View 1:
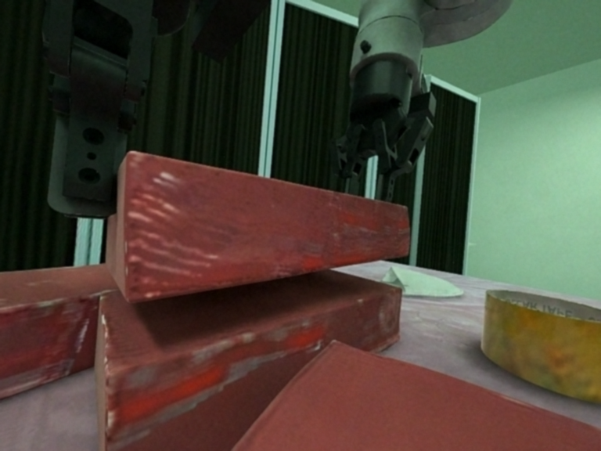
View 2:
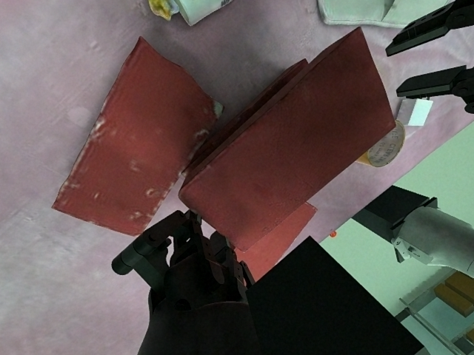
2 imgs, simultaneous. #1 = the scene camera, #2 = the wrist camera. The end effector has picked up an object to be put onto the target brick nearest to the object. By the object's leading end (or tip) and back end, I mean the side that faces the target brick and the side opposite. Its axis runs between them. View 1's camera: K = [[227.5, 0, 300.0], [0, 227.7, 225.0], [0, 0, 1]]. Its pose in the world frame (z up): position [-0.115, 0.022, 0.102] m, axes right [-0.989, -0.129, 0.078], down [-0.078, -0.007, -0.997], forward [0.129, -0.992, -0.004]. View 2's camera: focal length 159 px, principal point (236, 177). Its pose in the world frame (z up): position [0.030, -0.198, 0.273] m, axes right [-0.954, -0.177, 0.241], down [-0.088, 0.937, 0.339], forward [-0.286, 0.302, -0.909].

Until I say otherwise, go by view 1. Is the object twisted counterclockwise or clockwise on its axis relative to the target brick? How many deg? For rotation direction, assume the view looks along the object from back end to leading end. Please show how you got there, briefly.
Across its leading end, its midline runs from (112, 278) to (361, 252)
Matched to the target brick, that would run from (112, 278) to (363, 252)
So it's rolled about 1° counterclockwise
Answer: 1° counterclockwise

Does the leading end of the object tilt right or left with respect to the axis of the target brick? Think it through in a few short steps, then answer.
Leading end at (288, 260)
50 mm back along its center line: (289, 203)
If it were straight, that would be at (293, 203)
The difference has a component of 3.7 px left
At about 1.14 px/mm, that's 3.7 / 1.14 = 3.2 mm
Its back end leans asin(3.2 / 50) = 4° that way, so its leading end points right
Answer: right

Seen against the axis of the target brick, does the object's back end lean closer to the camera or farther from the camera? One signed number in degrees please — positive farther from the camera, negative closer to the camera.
+2

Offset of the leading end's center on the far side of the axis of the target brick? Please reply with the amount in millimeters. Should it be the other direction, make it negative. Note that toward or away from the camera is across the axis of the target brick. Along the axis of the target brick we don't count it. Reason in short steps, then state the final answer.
View 1: leading end at (288, 260), target brick at (279, 287)
View 2: leading end at (274, 150), target brick at (264, 147)
Let g be the gap along the axis, d the offset away from view 1's camera, and s the offset to the right in view 1
s ≈ 5.7 mm
In view 1 it looks 24.0 mm out along the axis: 0.96 g + 0.27 d = 24.0
In view 2 it looks -1.1 mm across the axis (down is positive): -0.92 d - 0.39 s = -1.1
Solving: g = 25.3 mm, d = -1.2 mm
Answer: -1.2

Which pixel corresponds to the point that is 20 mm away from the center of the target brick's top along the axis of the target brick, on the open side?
(281, 265)

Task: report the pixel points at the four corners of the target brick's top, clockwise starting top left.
(99, 288), (321, 266), (404, 287), (106, 378)

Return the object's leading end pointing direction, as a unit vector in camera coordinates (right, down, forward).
[-0.01, 1.00, -0.02]

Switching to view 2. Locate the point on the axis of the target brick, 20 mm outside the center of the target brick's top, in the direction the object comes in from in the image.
(269, 149)

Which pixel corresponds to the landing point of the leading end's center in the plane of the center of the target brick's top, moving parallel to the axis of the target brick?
(267, 147)

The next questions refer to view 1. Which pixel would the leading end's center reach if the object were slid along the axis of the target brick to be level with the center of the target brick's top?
(286, 288)

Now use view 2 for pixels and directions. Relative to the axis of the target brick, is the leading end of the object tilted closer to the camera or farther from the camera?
farther
